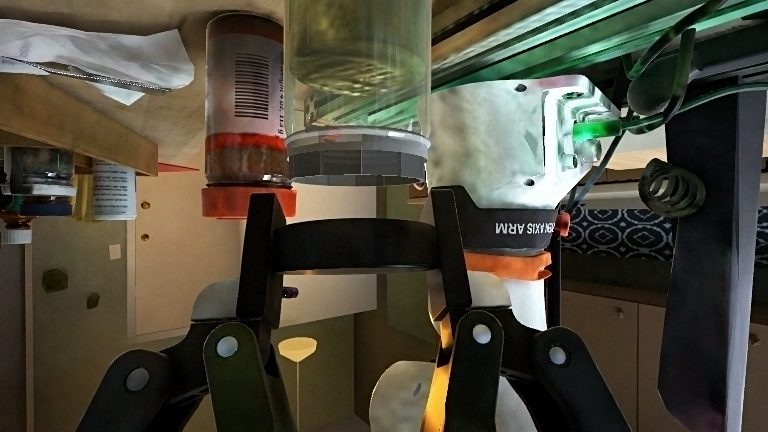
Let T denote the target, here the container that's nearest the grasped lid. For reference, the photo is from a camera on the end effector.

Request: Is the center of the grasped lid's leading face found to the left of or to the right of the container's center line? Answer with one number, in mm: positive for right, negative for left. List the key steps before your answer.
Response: Leading end at (356, 232), container at (357, 181)
Gap along the axis ≈ 16.4 mm
Pushed straight on, it lands at (356, 180)
Its miss has a component of 1.5 px left
Scale that way ≈ 3.1 px/mm
Offset = 1.5 / 3.1 = 0.5 mm
Answer: -0.5

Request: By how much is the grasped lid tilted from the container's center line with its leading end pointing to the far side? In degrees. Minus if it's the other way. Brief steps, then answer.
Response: If it were straight, the grasped lid would be seen about 93° from end-on
It's seen about 82° from end-on
Its rear end leans 93 - 82 = 11° to the near side, so its leading end points to the far side
Answer: 11

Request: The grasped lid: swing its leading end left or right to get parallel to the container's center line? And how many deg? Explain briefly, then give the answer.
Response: Leading end at (356, 232)
10 mm back along its center line: (356, 263)
If it were straight, that would be at (356, 263)
The difference has a component of 0.4 px right
At about 3.18 px/mm, that's 0.4 / 3.18 = 0.1 mm
Its rear end leans asin(0.1 / 10) = 1° that way, so its leading end points left
Answer: right, 1°

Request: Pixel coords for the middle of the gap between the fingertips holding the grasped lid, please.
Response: (355, 199)

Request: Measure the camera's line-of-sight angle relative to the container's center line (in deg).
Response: 85°

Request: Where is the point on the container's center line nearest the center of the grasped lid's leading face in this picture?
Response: (357, 231)

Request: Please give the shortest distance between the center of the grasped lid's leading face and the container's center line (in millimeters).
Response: 4.3 mm
